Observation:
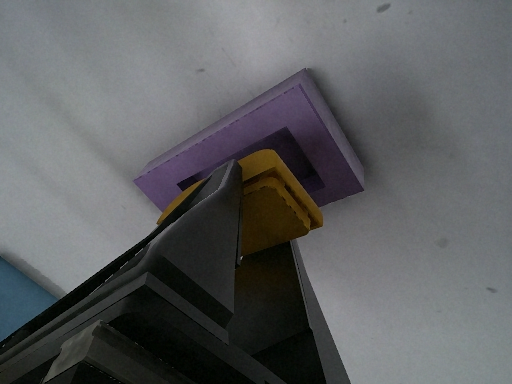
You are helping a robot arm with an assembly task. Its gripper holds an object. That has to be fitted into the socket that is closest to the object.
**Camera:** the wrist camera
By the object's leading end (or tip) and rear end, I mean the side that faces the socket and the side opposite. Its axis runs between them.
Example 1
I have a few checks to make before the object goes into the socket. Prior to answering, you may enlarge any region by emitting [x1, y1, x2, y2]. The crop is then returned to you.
[130, 0, 420, 290]
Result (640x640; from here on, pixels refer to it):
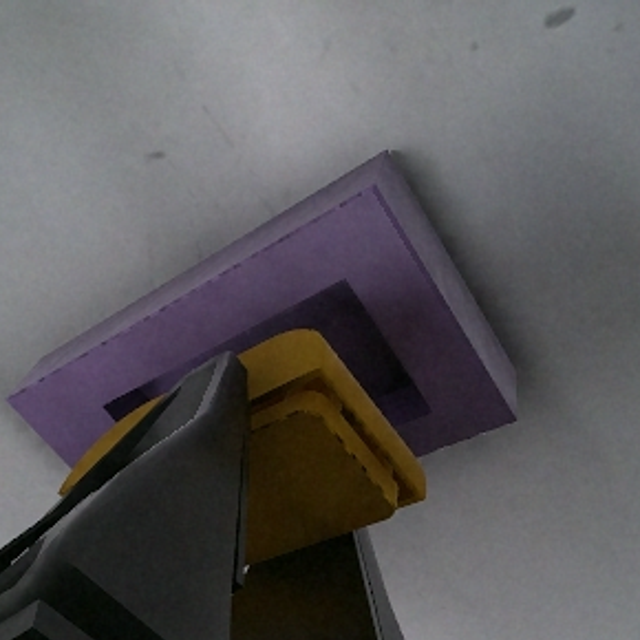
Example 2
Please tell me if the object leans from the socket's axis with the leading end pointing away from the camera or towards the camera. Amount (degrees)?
3° towards
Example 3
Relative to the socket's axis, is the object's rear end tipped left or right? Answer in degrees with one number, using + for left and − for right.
-2
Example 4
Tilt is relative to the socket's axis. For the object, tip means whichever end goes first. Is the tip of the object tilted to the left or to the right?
The tip is tilted to the left.
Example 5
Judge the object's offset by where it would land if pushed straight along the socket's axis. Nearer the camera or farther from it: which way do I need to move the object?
Farther from it.
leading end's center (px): (252, 429)
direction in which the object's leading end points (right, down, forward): [0.20, -0.64, 0.74]
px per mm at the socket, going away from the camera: 3.7
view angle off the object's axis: 43°
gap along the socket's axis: 8.7 mm
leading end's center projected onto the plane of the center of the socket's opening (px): (262, 404)
